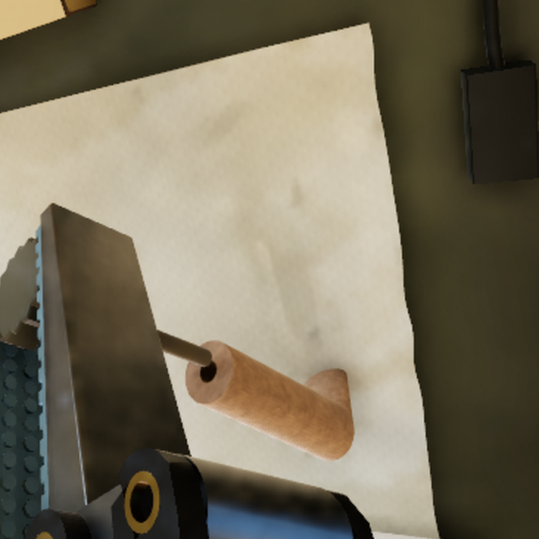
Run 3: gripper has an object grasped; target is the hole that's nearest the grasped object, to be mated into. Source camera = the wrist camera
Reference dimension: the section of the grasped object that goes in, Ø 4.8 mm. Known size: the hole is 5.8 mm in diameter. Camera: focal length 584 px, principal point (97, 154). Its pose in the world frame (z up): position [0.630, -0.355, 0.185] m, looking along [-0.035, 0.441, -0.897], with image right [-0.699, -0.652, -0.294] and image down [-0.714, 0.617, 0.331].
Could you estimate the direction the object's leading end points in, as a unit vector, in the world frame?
[-0.88, -0.08, -0.47]

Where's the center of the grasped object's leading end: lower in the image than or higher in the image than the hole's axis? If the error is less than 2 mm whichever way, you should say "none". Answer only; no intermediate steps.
Higher

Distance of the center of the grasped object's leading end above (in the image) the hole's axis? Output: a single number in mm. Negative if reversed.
2.9

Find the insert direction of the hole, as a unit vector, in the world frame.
[-0.90, 0.00, -0.45]

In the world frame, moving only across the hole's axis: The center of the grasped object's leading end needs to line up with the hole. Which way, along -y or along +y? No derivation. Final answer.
+y

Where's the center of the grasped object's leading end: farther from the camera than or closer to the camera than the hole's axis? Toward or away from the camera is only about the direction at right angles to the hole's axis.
Closer

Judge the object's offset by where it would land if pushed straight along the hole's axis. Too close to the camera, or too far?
Too close.

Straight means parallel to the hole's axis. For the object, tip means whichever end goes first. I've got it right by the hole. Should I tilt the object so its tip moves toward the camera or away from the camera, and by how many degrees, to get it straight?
Tip away from the camera, 2°

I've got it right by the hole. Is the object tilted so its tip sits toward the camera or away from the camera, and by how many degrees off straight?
Tip toward the camera, 2°

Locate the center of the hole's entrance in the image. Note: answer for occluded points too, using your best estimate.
(208, 371)

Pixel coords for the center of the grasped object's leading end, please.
(206, 358)

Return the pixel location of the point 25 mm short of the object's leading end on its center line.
(134, 331)

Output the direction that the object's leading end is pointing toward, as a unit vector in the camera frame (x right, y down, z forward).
[0.81, 0.42, 0.41]

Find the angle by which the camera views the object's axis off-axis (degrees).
49

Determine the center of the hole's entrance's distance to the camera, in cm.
17.5 cm

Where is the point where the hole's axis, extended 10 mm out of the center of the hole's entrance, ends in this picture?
(183, 359)

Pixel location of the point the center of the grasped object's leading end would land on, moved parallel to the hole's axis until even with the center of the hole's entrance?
(216, 363)

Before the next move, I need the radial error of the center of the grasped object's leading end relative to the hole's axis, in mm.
3.5

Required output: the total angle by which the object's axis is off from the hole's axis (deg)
5
